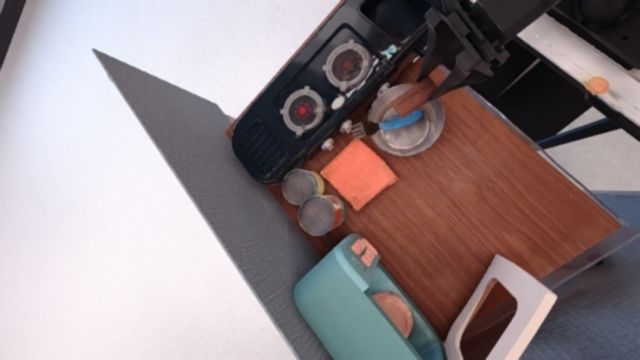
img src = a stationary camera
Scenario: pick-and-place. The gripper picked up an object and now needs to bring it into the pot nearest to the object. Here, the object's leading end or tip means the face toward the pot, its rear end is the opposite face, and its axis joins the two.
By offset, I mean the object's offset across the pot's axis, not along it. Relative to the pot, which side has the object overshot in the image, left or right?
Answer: Right
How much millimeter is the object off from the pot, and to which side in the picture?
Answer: 12.9 mm to the right
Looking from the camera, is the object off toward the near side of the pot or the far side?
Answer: Far side
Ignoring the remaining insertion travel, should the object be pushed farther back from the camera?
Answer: No.
